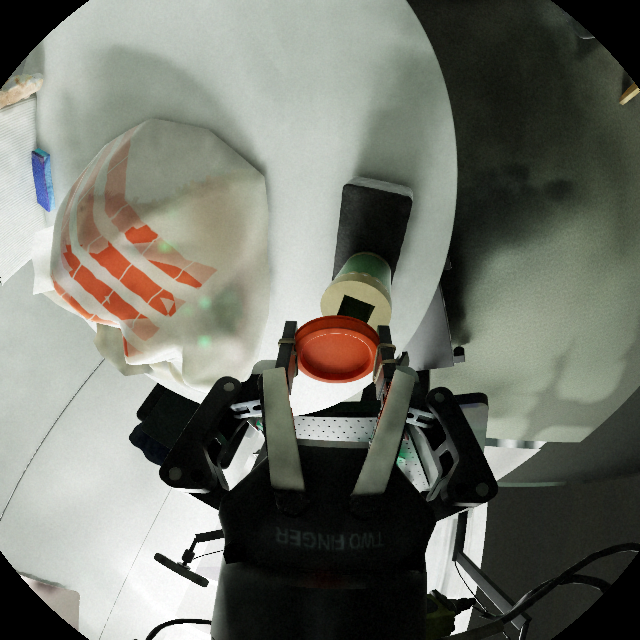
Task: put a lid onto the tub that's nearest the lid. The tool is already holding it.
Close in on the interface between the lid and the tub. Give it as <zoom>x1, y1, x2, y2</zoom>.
<zoom>240, 250, 430, 440</zoom>
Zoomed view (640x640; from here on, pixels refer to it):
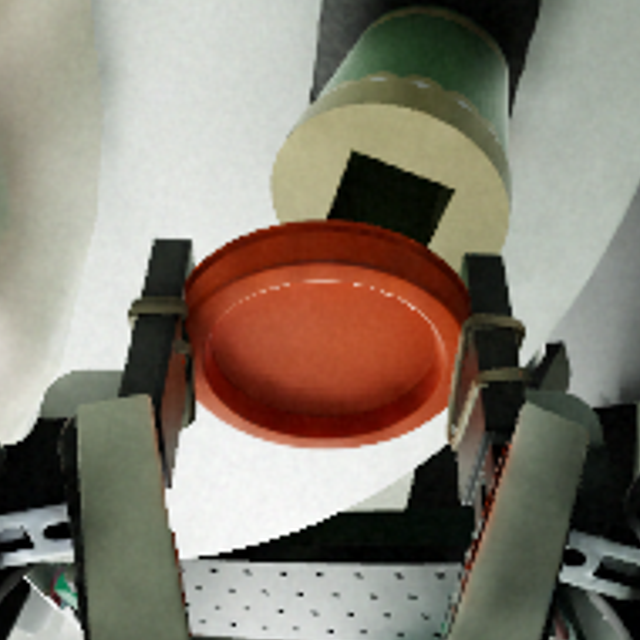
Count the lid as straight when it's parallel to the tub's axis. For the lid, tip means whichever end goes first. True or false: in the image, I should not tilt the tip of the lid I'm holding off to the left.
True
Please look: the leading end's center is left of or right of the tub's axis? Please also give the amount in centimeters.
left, 0.4 cm
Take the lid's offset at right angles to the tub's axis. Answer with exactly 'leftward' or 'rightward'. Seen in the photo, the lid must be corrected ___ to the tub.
rightward
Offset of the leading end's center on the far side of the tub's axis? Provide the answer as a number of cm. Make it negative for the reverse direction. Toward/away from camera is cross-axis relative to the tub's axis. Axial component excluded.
0.6
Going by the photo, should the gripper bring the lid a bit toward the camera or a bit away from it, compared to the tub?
A bit toward the camera, 6 mm.
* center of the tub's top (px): (387, 209)
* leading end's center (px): (324, 334)
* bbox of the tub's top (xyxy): [270, 104, 509, 298]
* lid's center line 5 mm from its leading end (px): (323, 356)
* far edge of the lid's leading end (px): (296, 422)
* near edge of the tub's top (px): (419, 111)
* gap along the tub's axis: 3.0 cm
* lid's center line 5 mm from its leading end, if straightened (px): (316, 355)
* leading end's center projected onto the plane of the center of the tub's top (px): (361, 224)
